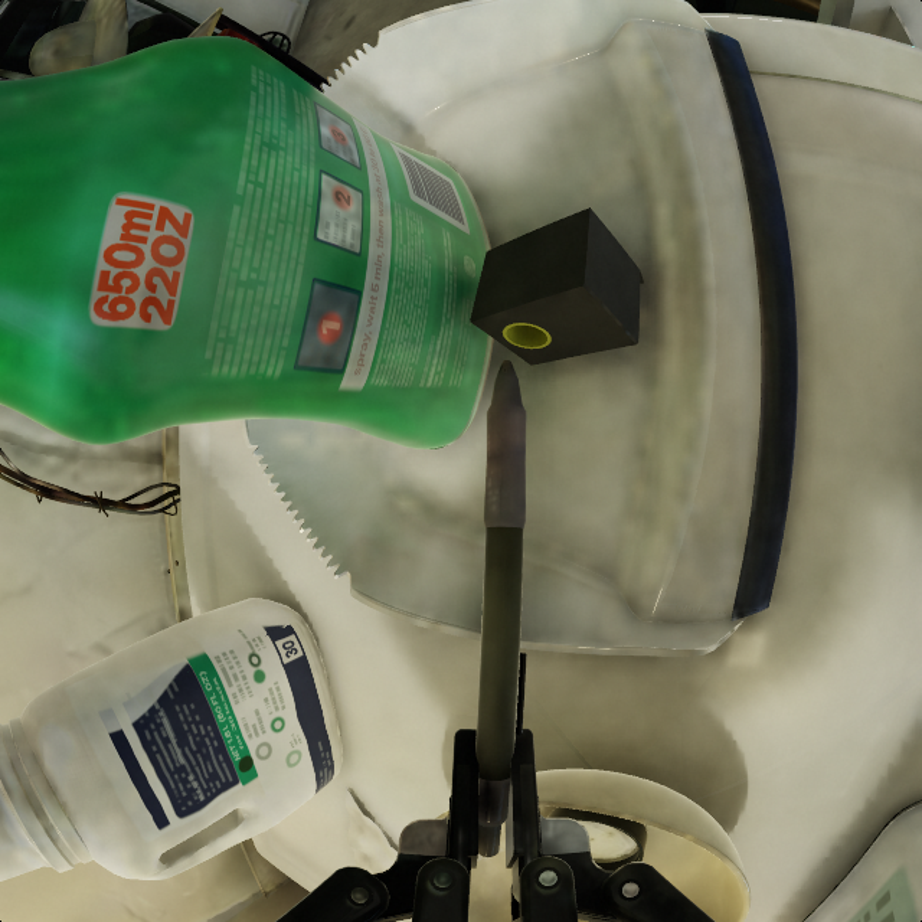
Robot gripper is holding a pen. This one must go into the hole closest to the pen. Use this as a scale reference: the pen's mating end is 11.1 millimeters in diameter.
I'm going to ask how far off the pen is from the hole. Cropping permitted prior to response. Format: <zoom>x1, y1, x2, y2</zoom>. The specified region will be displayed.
<zoom>420, 310, 610, 500</zoom>
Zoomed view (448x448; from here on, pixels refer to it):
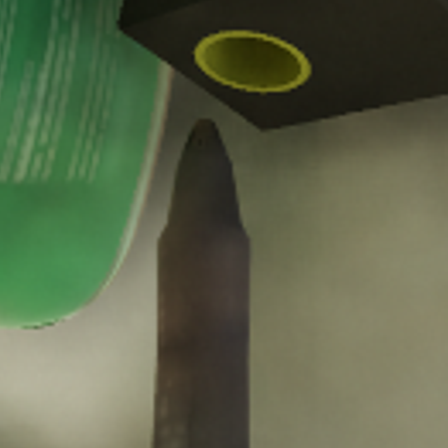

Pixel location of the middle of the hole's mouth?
(252, 63)

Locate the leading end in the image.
(204, 123)

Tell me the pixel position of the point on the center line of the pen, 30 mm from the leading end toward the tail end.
(202, 358)

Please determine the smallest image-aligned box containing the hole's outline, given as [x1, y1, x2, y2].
[203, 36, 301, 87]

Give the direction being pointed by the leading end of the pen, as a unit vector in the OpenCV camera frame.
[0.04, -0.97, 0.25]

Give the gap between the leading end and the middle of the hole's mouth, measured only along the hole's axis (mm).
8.7 mm

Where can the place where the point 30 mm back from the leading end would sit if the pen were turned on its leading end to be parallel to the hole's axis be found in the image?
(159, 355)

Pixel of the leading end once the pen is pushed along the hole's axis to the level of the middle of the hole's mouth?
(216, 63)

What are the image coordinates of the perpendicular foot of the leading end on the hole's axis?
(241, 123)

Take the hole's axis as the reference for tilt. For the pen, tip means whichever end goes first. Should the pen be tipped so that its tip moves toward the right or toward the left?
Its tip should move toward the right.

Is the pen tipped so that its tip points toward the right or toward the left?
Its tip points toward the left.

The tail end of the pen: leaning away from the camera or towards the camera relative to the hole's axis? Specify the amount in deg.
towards, 1°

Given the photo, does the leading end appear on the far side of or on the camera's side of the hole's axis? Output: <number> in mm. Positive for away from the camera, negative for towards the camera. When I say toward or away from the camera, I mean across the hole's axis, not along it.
1.8

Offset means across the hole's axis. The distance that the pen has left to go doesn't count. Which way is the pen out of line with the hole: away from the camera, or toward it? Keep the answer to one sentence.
It is out of line away from the camera.

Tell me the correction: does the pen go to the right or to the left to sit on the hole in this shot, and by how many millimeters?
To the right, 4.4 millimeters

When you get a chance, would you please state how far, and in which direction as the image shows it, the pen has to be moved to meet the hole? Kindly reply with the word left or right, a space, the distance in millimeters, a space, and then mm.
right 4.4 mm
